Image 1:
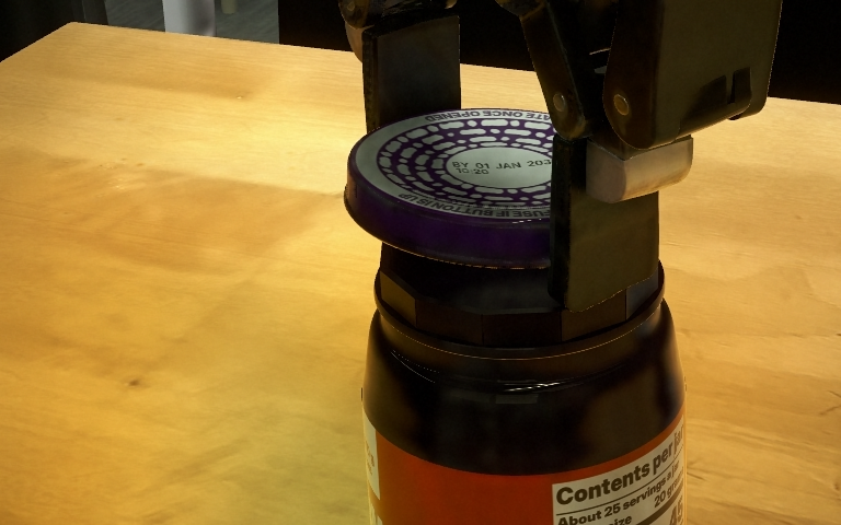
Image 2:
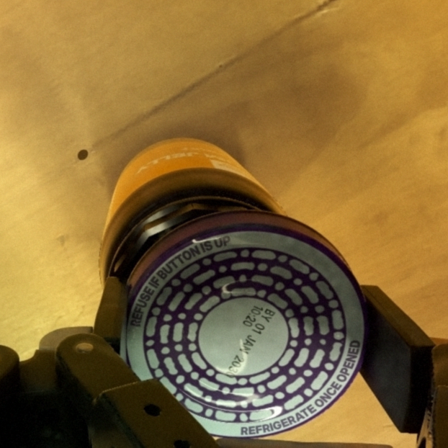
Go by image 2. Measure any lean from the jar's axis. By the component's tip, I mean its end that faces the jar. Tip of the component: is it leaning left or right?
Right.
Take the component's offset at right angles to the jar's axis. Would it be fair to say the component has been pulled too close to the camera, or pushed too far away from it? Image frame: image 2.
pushed
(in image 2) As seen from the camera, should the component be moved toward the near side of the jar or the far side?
near
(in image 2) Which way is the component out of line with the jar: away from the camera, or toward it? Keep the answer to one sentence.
It is out of line away from the camera.
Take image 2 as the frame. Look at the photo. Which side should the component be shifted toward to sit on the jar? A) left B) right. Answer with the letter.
A
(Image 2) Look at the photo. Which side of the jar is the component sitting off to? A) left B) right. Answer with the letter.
B
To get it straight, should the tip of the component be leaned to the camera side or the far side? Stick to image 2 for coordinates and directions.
Lean it 5° to the far side.
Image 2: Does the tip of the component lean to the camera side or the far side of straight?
It leans to the camera side, by 5°.
